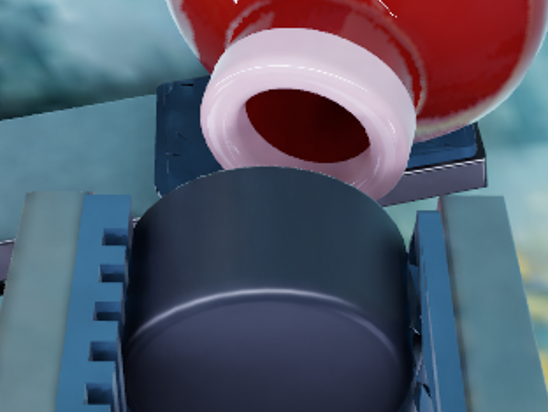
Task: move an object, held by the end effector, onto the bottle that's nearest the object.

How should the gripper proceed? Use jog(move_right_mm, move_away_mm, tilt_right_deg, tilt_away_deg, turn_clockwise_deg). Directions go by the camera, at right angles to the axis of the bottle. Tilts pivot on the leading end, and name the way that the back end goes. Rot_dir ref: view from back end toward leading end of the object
jog(-0.5, 1.9, -13, 7, 0)

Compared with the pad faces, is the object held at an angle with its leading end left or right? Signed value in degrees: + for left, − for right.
0
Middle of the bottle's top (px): [299, 144]
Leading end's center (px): [266, 265]
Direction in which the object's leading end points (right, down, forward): [-0.04, -0.68, 0.73]
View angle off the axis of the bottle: 49°
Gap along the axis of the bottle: 17 mm
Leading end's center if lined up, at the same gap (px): [257, 274]
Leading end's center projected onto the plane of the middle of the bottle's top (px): [308, 134]
